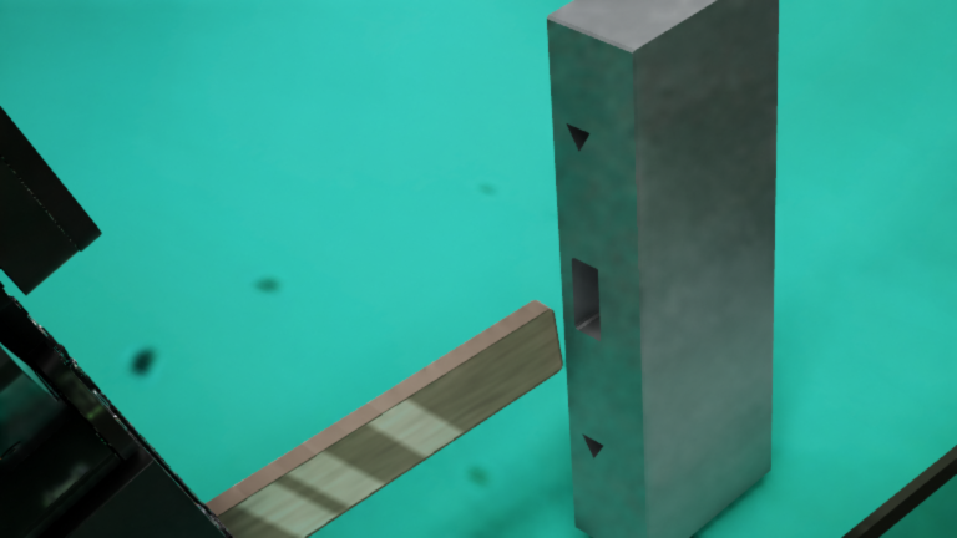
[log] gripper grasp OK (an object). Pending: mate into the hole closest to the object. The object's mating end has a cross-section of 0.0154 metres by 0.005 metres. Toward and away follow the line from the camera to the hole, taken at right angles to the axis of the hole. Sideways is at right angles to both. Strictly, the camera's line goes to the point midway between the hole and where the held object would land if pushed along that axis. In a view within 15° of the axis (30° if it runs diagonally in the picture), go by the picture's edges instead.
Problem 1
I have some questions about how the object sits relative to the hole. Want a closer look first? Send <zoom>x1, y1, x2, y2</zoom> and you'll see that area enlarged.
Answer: <zoom>300, 148, 690, 538</zoom>
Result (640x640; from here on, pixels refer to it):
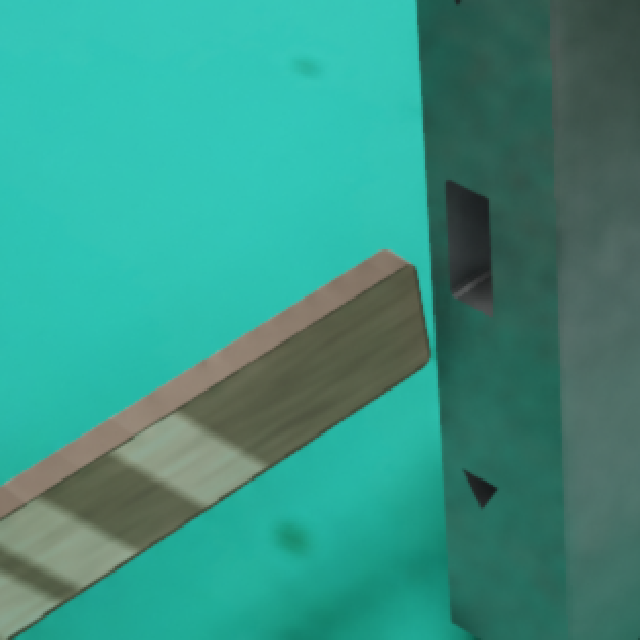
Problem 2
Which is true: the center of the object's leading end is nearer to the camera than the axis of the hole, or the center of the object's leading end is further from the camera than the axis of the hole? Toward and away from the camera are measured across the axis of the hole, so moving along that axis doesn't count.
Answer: Further
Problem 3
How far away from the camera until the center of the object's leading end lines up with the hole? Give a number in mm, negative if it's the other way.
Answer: -8
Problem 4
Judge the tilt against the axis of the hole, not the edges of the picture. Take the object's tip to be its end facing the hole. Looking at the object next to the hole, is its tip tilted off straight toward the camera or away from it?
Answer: Its tip is tilted off toward the camera.
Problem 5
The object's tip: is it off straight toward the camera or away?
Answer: Toward, by 9°.
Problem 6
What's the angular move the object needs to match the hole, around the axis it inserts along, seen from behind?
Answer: 4 degrees clockwise
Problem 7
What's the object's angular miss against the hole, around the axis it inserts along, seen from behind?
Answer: 4 degrees counterclockwise
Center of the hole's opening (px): [469, 248]
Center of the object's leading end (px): [411, 301]
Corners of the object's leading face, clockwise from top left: [387, 242], [414, 259], [435, 359], [408, 342]
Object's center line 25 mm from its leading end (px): [243, 408]
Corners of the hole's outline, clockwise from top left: [444, 177], [488, 198], [493, 317], [450, 296]
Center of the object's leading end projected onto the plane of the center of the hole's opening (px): [442, 280]
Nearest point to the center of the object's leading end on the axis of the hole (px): [438, 269]
